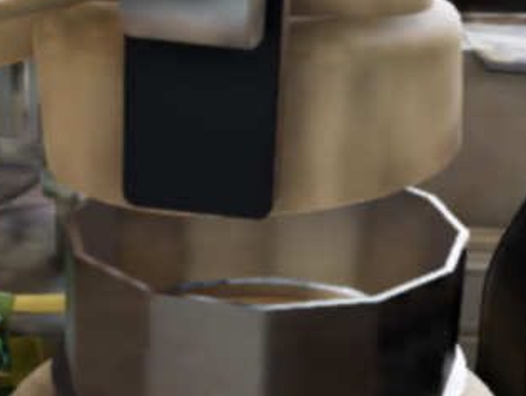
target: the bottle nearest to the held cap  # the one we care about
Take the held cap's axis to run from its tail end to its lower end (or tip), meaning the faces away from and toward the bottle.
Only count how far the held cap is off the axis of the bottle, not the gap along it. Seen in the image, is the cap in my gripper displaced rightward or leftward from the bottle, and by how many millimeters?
Leftward, 2.5 mm

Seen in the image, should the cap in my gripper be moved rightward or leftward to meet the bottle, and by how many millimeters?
Rightward, 2.5 mm

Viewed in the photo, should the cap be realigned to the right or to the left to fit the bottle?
Right

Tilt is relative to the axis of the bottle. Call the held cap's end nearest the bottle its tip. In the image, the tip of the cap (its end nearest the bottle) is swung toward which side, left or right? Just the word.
right

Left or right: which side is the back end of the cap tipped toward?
Left

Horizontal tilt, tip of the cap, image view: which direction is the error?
Right

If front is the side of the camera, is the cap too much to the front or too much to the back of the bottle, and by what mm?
Too much to the back, 21.5 mm.

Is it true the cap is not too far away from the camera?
No

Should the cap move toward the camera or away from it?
toward
